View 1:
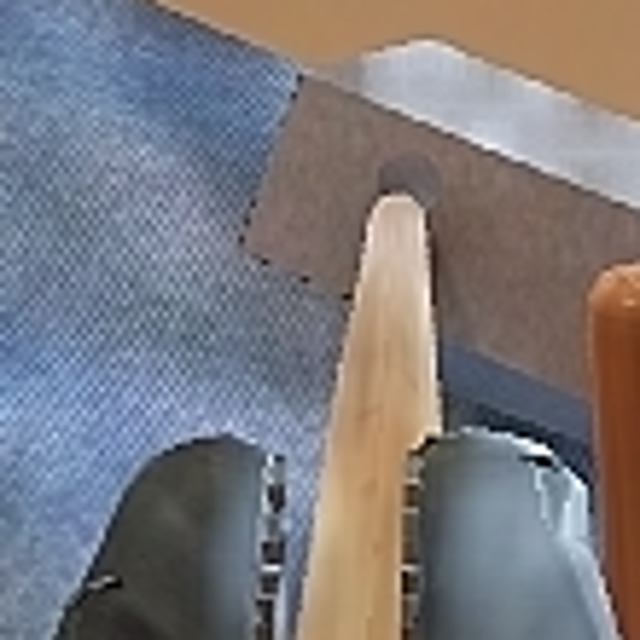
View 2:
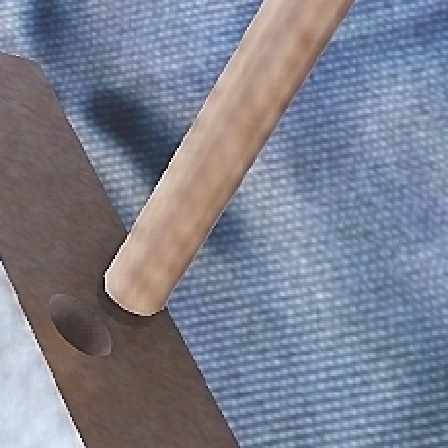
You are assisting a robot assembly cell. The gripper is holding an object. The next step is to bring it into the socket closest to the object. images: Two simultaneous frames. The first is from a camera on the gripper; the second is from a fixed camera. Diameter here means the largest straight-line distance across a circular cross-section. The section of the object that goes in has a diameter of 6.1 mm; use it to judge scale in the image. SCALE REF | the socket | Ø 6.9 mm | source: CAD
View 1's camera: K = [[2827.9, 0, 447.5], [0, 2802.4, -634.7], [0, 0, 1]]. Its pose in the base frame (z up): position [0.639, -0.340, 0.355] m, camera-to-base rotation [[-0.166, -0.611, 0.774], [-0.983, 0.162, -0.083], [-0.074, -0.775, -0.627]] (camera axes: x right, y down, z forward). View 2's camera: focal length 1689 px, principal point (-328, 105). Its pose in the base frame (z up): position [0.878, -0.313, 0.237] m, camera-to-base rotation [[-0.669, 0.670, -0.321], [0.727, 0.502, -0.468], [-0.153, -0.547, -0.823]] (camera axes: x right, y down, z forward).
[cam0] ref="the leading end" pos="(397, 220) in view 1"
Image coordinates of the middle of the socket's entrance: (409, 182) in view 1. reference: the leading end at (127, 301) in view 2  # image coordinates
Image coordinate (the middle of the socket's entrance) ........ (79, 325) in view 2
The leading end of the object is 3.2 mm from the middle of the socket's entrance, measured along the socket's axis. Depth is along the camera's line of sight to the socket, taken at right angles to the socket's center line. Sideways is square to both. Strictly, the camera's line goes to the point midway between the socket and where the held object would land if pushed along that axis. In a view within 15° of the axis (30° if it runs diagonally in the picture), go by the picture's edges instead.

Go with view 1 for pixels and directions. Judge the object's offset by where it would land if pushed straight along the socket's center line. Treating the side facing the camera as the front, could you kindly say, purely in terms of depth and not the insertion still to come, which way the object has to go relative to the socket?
Toward the front
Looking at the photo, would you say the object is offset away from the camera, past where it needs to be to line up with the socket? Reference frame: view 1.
Yes
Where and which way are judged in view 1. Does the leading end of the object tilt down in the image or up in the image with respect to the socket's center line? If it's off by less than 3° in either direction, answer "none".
up
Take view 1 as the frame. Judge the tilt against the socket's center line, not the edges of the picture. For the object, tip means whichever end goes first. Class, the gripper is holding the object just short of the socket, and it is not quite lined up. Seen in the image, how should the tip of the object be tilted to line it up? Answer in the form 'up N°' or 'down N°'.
down 5.7°
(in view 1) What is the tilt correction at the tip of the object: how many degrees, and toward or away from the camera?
12.3° toward the camera
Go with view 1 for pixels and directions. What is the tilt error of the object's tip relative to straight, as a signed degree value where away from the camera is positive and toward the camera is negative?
+12.3°
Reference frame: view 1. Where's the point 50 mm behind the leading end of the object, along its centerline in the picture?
(393, 290)
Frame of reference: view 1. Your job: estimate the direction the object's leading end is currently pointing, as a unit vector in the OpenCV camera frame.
[-0.01, 0.18, 0.98]
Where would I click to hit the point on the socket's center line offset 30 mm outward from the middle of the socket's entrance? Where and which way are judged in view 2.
(315, 94)
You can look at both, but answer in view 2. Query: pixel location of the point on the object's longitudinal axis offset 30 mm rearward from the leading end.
(301, 13)
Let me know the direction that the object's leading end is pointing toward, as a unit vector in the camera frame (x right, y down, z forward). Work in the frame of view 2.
[-0.35, 0.83, 0.43]
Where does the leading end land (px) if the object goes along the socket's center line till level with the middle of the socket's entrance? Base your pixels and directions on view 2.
(105, 323)
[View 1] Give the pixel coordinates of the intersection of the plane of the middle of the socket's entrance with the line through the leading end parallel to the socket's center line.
(404, 217)
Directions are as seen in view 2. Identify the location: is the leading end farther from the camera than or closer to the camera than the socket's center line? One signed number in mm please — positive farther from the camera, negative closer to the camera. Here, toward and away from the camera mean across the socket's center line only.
3.3
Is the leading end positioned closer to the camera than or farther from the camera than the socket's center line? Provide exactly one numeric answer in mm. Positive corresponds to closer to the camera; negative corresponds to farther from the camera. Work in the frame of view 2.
-3.3
